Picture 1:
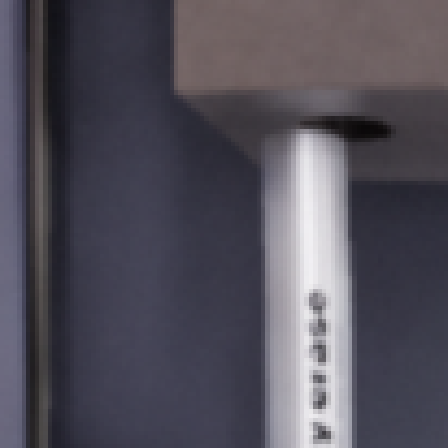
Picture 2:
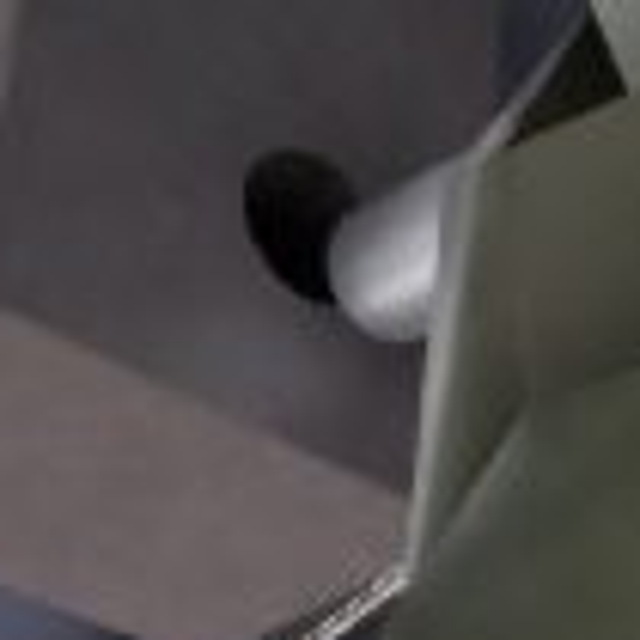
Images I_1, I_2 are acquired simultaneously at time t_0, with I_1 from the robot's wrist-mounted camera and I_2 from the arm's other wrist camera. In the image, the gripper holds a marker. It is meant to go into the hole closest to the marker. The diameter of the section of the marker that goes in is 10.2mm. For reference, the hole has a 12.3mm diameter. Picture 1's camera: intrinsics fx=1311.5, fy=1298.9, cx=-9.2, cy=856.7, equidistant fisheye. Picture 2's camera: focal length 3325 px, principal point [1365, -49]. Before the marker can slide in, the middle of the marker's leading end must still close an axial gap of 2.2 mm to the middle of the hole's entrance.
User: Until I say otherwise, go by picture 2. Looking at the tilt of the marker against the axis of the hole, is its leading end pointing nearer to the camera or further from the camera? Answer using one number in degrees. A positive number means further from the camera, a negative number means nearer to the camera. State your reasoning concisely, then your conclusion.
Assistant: If it were straight, the marker would be seen about 50° from end-on
It's seen about 44° from end-on
Its back end leans 50 - 44 = 6° nearer to the camera, so its leading end points further from the camera
=> 6
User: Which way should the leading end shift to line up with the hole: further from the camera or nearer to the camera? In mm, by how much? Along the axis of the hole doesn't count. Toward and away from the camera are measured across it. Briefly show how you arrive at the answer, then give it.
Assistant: Picture 2: leading end at [379, 278], hole at [311, 226]
Picture 1: leading end at [303, 139], hole at [345, 128]
Let g be the gap along the axis, d the offset away from picture 2's camera, and s the offset downward in picture 2
s ≈ 5.6 mm
In picture 2 it looks 2.2 mm out along the axis: 0.76 g + 0.65 d - 0.01 s = 2.2
In picture 1 it looks 1.5 mm out along the axis: 0.97 g + 0.22 d - 0.14 s = 1.5
Solving: g = 2.1 mm, d = 1.0 mm
=> 1.0 mm nearer
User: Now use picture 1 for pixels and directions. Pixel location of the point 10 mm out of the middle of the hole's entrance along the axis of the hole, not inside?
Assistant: [345, 203]
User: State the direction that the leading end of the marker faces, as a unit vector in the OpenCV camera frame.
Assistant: [0.00, -0.98, -0.20]
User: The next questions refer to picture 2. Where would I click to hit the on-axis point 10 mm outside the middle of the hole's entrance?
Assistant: [409, 171]
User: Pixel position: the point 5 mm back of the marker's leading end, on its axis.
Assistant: [424, 254]
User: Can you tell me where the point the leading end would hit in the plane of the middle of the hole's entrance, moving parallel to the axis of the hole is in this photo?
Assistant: [358, 289]
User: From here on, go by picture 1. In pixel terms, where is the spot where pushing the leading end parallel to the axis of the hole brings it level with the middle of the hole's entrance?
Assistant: [302, 122]
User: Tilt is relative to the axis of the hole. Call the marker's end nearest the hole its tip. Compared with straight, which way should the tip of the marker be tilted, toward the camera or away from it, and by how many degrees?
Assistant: Toward the camera, 6°
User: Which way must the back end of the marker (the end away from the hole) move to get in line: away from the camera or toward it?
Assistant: Away from the camera
